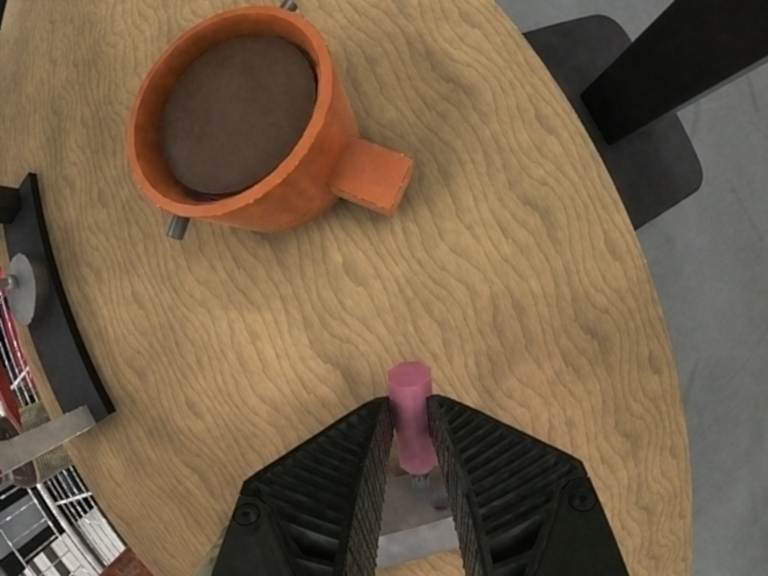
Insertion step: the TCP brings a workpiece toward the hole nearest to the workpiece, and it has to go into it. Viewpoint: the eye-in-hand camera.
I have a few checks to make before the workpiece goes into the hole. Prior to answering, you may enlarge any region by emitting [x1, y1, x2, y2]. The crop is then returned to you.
[370, 430, 480, 540]
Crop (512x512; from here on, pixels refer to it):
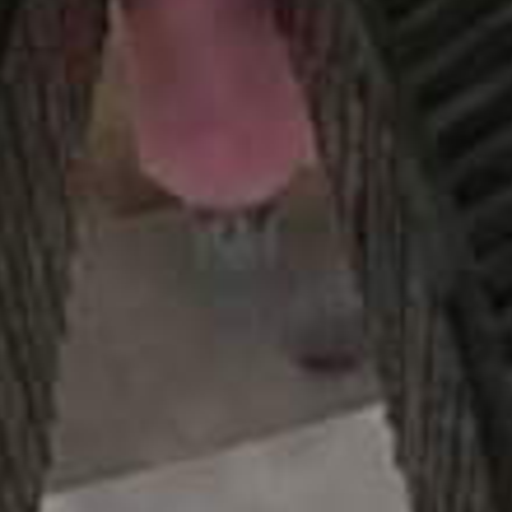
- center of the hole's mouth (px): [329, 331]
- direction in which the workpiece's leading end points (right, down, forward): [0.13, 0.91, 0.38]
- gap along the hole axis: 1.1 mm
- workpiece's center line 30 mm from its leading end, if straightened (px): [222, 64]
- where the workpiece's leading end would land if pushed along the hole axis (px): [240, 284]
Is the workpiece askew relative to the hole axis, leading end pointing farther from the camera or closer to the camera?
closer
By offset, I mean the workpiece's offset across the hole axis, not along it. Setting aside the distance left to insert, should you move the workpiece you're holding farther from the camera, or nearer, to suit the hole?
Nearer
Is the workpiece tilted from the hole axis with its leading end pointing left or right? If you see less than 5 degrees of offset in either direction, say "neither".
neither
